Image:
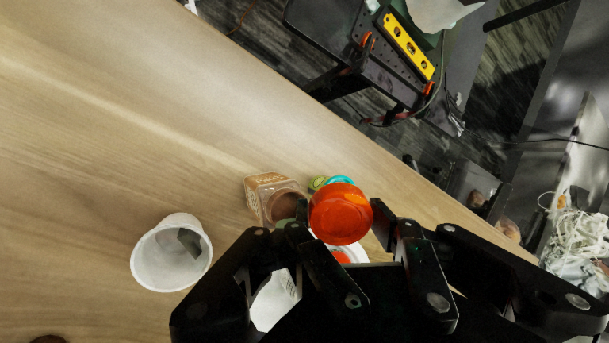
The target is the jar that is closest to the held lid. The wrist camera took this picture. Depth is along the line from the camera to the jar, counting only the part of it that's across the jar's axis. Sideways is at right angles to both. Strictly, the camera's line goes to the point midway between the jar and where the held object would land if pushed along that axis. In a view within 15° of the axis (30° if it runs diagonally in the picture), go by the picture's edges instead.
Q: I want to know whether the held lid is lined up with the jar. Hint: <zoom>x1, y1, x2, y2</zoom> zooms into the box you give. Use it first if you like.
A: <zoom>240, 110, 410, 280</zoom>
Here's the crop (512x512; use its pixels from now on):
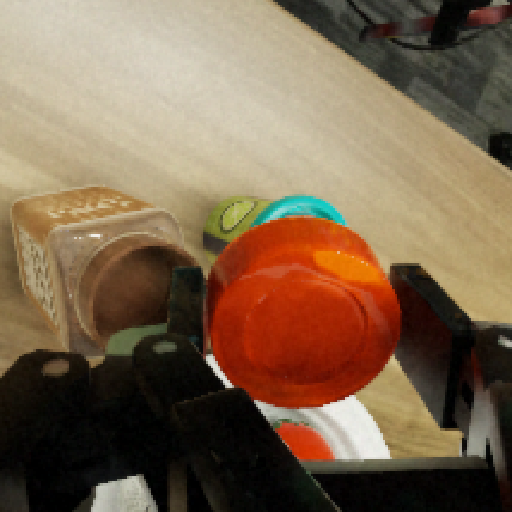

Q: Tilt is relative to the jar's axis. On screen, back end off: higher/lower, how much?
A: Lower, 25.0°

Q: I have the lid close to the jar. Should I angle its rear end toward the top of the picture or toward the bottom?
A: Top

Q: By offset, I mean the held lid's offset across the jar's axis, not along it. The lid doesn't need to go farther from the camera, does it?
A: No, it doesn't.

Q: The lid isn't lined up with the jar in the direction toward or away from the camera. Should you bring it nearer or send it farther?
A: Nearer

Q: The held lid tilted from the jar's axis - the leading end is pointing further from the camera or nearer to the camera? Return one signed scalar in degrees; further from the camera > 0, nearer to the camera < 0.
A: 9.7

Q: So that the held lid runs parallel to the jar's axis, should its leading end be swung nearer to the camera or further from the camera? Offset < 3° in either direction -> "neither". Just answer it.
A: Nearer

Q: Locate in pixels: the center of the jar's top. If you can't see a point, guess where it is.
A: (150, 304)

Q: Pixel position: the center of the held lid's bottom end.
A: (294, 297)

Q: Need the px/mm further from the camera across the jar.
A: 3.1

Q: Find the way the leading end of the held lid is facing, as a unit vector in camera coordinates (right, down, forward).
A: [-0.04, -0.38, 0.92]

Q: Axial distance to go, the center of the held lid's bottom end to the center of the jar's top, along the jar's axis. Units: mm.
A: 41.6 mm

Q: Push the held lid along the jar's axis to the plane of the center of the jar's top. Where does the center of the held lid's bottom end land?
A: (218, 261)

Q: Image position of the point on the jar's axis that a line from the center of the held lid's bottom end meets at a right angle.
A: (213, 352)

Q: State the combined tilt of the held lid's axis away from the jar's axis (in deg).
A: 26.7°
